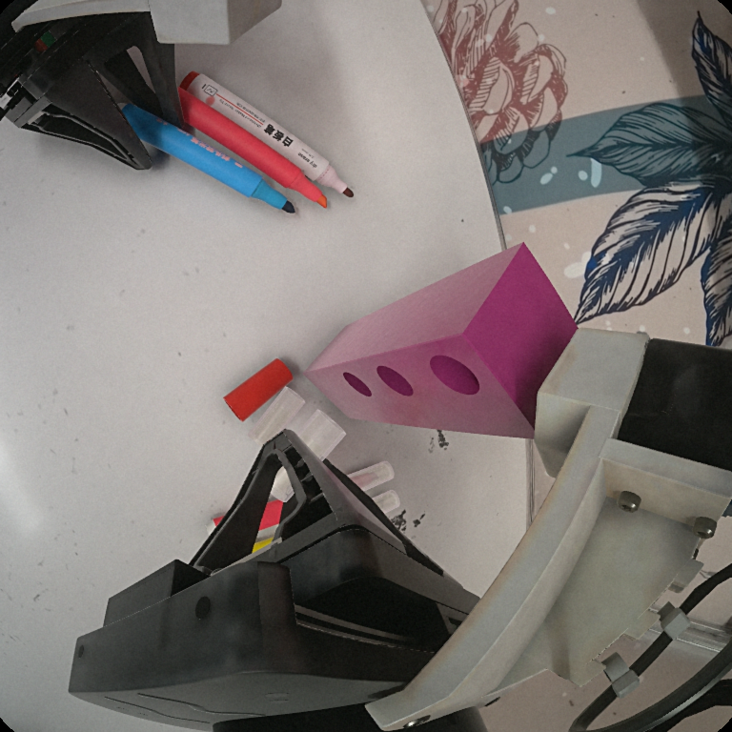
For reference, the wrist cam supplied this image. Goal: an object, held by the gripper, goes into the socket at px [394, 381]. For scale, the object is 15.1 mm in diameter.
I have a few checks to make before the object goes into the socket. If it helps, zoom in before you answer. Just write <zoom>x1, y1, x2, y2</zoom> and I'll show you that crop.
<zoom>240, 320, 450, 530</zoom>
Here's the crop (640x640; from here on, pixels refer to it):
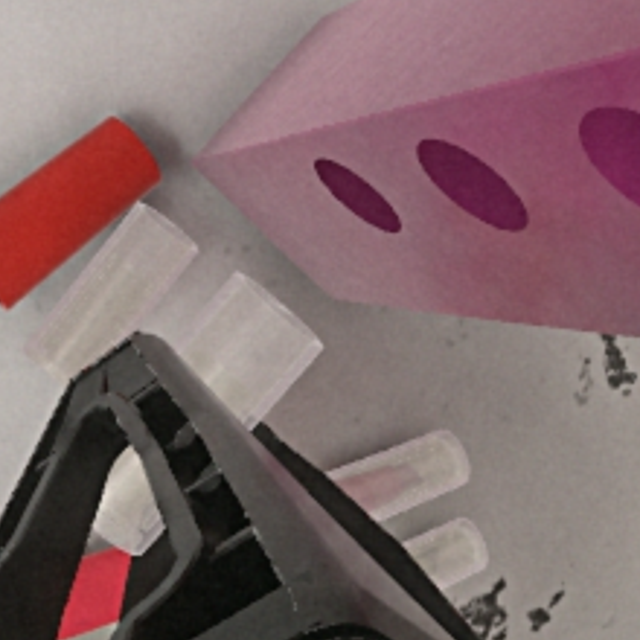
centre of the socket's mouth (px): [471, 186]
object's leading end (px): [279, 309]
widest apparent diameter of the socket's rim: 136 px
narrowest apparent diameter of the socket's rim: 50 px
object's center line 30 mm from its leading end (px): [127, 482]
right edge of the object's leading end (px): [324, 347]
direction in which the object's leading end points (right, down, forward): [0.64, -0.72, 0.28]
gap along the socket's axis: 23 mm
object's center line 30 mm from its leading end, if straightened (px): [131, 487]
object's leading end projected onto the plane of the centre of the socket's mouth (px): [387, 178]
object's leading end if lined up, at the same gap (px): [353, 335]
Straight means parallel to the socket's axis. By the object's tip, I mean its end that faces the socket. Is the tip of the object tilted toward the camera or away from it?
toward
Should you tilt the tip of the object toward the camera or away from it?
away
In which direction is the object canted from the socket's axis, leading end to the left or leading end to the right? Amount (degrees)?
right, 2°
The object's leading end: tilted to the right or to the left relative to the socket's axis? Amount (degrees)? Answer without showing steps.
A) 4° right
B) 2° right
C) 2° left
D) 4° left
B
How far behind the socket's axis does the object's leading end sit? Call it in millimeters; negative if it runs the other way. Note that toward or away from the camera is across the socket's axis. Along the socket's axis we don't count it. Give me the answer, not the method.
17
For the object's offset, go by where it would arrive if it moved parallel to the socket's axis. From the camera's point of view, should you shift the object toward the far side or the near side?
The near side
